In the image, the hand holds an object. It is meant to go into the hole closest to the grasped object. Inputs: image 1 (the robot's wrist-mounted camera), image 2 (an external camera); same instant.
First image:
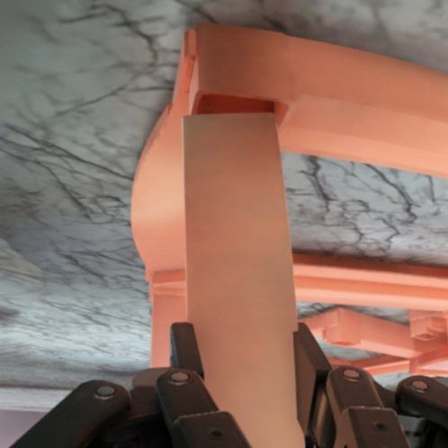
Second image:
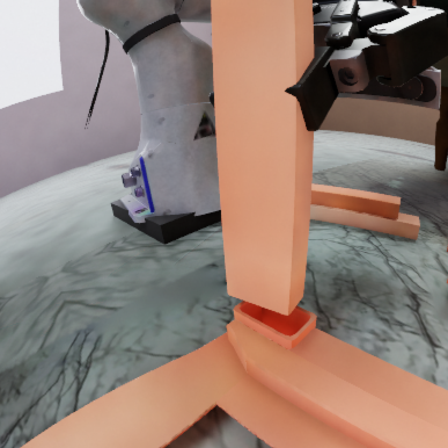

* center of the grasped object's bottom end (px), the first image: x=228, y=128
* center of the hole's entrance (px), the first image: x=241, y=112
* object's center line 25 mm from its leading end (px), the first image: x=232, y=181
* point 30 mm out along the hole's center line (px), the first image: x=245, y=174
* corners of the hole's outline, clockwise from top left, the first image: x=200, y=92, x=292, y=103, x=278, y=131, x=193, y=122
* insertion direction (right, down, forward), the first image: [0.02, -0.98, 0.21]
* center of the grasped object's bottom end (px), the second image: x=265, y=294
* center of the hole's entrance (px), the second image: x=274, y=312
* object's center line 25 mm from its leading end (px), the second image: x=265, y=251
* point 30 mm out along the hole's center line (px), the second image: x=273, y=263
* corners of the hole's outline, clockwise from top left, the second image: x=236, y=308, x=260, y=291, x=313, y=316, x=291, y=338
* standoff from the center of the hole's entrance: 9.3 mm
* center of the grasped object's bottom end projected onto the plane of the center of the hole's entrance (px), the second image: x=266, y=308
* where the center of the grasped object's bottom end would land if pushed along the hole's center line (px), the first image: x=227, y=110

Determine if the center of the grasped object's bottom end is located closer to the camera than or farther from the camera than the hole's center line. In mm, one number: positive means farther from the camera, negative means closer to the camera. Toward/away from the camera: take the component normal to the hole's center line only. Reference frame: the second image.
+3.9

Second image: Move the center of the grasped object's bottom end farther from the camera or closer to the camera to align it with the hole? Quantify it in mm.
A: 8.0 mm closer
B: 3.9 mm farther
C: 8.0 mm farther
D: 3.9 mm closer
D

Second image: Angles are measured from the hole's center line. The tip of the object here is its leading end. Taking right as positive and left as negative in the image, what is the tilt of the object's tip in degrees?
-2°

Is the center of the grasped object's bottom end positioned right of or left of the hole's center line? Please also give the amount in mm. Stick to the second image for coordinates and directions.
4.4 mm left

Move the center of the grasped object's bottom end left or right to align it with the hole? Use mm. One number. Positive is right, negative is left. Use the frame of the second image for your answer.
+4.4

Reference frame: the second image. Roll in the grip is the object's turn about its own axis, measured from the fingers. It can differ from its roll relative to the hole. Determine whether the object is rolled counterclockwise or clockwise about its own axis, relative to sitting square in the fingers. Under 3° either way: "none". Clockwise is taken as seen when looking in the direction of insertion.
counterclockwise

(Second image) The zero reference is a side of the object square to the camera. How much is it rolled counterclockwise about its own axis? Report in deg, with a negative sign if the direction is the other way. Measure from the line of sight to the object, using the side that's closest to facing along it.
-29

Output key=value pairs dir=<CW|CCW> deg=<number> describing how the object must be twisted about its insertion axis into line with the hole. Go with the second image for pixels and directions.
dir=CW deg=11

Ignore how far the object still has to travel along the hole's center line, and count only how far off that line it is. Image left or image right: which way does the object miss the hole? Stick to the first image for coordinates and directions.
Image left

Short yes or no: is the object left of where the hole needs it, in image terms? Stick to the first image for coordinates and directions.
Yes
